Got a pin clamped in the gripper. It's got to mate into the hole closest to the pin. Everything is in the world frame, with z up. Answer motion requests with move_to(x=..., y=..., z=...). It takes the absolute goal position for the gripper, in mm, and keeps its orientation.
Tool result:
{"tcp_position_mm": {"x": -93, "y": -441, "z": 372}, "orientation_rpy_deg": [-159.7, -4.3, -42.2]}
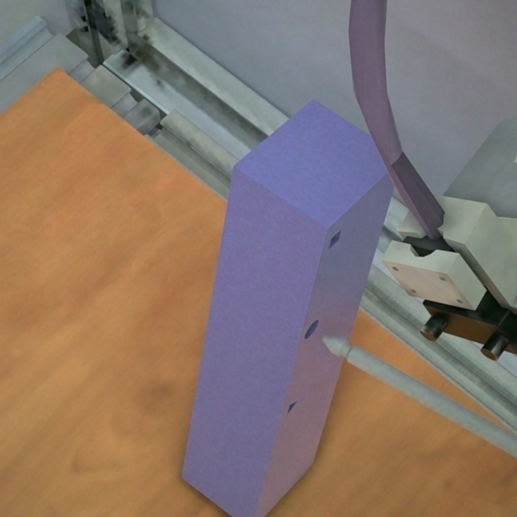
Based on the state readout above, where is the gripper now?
{"x": -93, "y": -441, "z": 372}

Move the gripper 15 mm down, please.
move_to(x=-93, y=-441, z=357)
